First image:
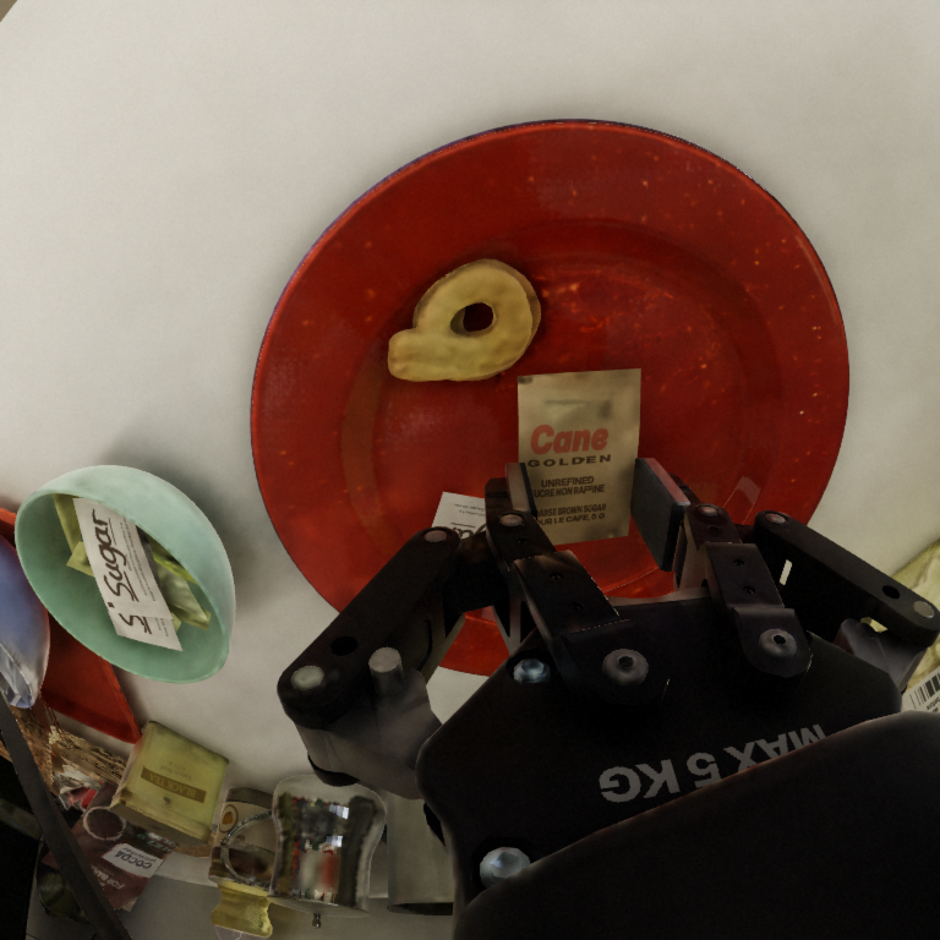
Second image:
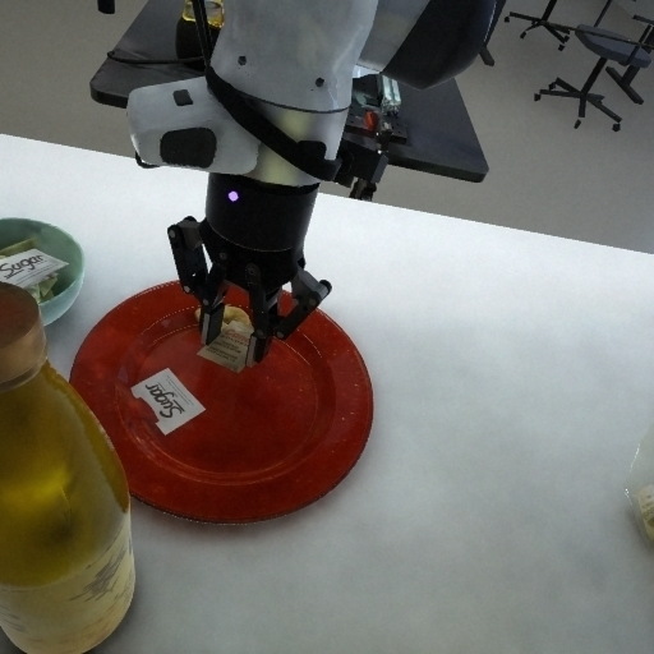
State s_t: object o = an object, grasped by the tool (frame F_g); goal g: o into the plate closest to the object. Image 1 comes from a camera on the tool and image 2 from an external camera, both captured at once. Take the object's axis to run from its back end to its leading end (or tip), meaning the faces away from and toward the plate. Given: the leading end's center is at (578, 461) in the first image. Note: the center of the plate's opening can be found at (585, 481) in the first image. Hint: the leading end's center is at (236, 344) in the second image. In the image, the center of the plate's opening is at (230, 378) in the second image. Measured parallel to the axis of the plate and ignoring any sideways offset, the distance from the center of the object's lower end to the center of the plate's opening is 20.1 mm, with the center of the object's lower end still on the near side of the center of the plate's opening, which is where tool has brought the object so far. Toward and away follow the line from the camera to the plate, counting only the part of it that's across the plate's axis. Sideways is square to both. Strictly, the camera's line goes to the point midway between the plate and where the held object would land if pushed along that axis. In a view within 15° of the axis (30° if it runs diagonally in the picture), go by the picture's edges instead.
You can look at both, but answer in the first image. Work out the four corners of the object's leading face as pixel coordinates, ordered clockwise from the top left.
(516, 370), (641, 369), (627, 539), (518, 544)

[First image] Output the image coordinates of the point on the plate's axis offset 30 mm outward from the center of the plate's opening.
(606, 527)

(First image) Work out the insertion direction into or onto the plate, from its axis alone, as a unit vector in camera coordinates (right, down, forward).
[-0.04, -0.50, 0.86]

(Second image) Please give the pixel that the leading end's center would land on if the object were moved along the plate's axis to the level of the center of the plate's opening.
(233, 359)

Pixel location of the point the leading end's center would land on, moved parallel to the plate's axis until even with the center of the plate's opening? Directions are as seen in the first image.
(565, 435)

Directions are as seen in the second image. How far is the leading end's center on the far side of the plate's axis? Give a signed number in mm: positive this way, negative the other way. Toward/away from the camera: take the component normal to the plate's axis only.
22.4

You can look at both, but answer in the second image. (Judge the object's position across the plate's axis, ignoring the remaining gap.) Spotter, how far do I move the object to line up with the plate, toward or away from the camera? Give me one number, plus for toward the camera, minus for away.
+22.4 mm

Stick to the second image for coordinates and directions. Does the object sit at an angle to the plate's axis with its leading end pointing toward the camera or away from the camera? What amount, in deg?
toward, 8°
